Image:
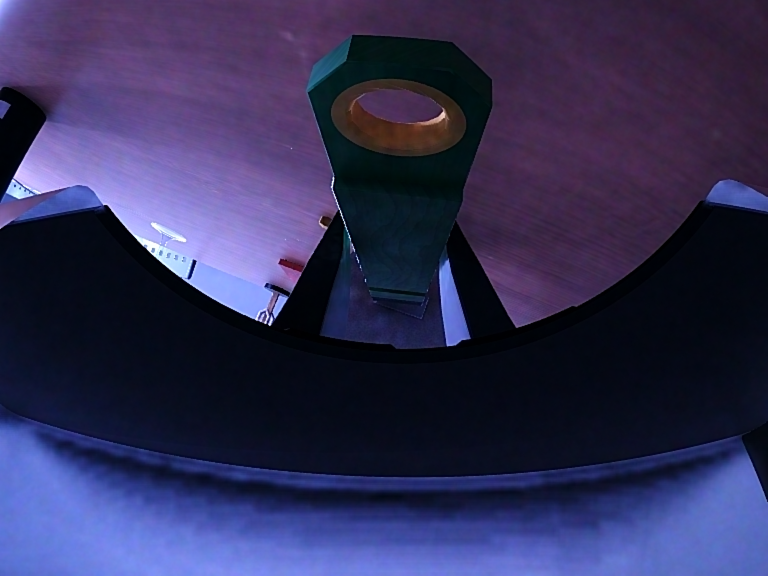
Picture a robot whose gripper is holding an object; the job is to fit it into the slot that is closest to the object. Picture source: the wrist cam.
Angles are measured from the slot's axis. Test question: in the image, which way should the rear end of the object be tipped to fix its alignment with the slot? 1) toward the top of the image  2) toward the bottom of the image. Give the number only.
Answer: 1
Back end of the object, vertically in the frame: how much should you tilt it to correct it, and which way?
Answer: 3°, up
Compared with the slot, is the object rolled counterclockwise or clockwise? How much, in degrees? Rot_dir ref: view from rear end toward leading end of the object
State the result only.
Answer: 13 deg counterclockwise
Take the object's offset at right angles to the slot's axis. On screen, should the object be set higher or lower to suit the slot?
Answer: lower
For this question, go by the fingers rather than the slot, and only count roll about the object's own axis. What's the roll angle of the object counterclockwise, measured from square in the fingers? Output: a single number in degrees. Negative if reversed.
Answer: -6
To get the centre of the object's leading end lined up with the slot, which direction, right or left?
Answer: right
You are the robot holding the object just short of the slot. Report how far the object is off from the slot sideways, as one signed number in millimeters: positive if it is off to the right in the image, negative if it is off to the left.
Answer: -2 mm
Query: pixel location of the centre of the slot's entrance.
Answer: (401, 299)
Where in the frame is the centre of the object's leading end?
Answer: (398, 292)
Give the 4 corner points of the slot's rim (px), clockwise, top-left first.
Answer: (380, 280), (429, 297), (421, 319), (372, 302)
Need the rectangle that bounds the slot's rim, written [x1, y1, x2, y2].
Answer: [372, 280, 429, 319]
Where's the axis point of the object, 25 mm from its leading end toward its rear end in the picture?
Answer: (398, 283)
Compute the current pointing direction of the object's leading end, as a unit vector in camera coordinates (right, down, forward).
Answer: [0.03, 0.19, 0.98]
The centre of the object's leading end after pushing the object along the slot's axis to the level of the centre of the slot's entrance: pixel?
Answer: (398, 293)
